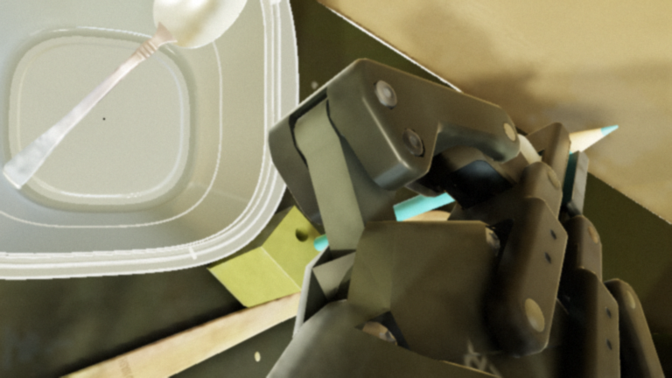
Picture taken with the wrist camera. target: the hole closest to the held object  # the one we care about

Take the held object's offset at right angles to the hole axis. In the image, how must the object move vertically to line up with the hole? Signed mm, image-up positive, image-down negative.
+7.8 mm
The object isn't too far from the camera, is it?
Yes, it is.
